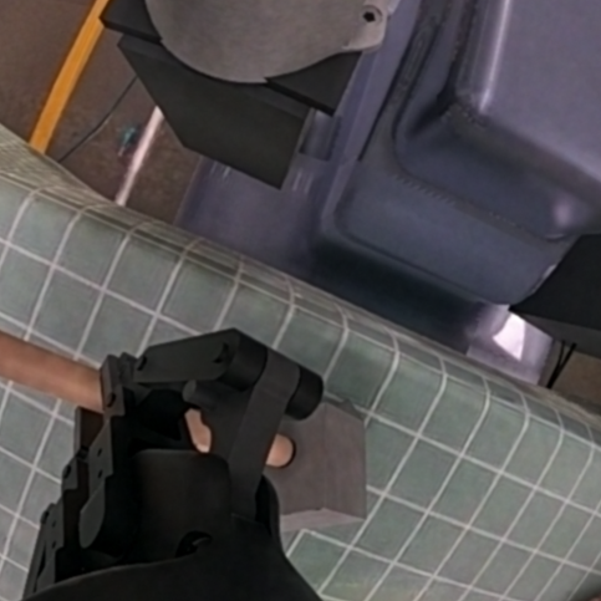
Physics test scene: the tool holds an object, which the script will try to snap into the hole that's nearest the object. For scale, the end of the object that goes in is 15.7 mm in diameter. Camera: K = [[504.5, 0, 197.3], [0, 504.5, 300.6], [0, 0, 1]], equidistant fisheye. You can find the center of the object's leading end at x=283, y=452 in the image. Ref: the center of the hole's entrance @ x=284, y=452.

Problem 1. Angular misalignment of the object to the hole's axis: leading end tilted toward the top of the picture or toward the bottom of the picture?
up
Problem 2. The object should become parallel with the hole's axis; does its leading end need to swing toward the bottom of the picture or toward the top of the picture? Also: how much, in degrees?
down, 3.3°
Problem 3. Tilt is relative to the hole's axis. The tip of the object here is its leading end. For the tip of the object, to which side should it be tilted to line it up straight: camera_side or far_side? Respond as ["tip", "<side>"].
["tip", "camera_side"]
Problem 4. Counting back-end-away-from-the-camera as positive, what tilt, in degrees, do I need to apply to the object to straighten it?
1.6 degrees
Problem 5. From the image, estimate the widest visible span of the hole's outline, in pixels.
32 px
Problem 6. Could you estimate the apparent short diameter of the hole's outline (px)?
23 px
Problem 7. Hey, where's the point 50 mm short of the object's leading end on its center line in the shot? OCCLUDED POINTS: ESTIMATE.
x=211, y=430
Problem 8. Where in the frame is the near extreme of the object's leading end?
x=293, y=456
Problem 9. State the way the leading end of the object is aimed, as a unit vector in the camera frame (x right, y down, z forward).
[0.76, 0.39, 0.52]
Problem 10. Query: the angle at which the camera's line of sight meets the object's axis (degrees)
43.3°
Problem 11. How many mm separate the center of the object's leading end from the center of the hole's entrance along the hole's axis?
2 mm
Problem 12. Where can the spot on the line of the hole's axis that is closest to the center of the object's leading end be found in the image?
x=281, y=451
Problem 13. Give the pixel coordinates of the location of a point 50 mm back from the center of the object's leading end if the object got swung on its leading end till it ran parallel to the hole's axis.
x=211, y=423
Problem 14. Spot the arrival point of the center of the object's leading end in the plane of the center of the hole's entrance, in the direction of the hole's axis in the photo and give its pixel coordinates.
x=286, y=453
